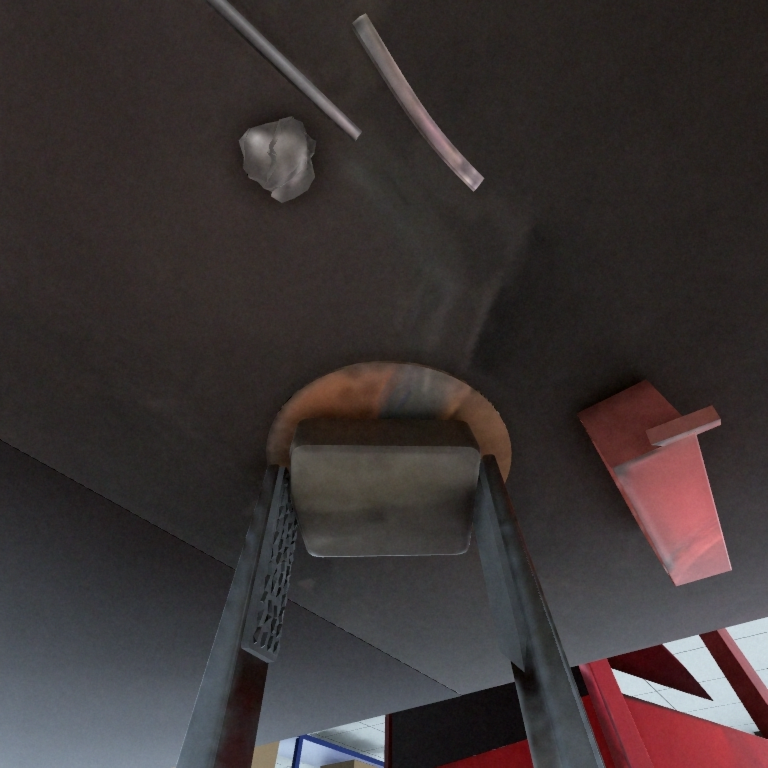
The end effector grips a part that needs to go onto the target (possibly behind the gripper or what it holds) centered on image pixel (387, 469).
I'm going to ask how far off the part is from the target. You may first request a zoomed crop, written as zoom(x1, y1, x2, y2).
zoom(190, 230, 650, 690)
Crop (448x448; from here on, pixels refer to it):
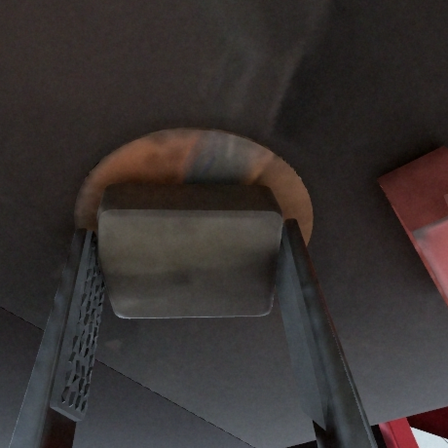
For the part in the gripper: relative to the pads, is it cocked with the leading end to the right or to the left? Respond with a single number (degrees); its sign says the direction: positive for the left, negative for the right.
0
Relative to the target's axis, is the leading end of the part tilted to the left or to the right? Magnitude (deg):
2° left
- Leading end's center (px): (188, 242)
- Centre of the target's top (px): (192, 233)
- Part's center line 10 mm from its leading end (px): (188, 264)
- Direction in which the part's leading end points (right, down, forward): [-0.01, -0.55, 0.83]
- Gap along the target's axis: 4.5 mm
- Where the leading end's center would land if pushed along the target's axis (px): (188, 233)
